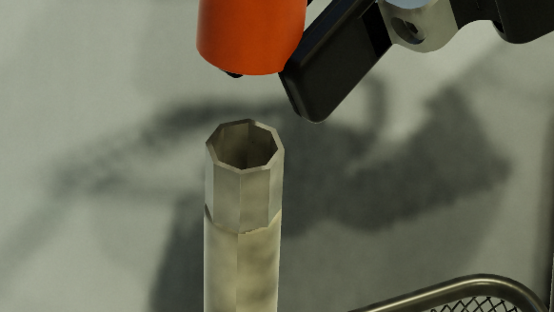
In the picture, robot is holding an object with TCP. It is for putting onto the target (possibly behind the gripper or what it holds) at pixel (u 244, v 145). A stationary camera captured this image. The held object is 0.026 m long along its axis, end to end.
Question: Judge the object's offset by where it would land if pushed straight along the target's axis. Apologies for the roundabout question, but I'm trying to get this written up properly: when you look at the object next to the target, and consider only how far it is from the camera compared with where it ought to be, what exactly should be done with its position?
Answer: Move it farther from the camera
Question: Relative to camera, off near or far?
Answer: Near
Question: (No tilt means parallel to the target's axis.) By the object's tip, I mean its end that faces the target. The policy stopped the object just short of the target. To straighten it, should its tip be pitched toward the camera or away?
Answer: Its tip should be pitched away from the camera.
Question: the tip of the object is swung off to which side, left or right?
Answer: left
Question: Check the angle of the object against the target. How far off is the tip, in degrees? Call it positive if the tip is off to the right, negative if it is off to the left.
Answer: -3°
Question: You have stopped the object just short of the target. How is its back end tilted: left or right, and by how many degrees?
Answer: Right, 3°
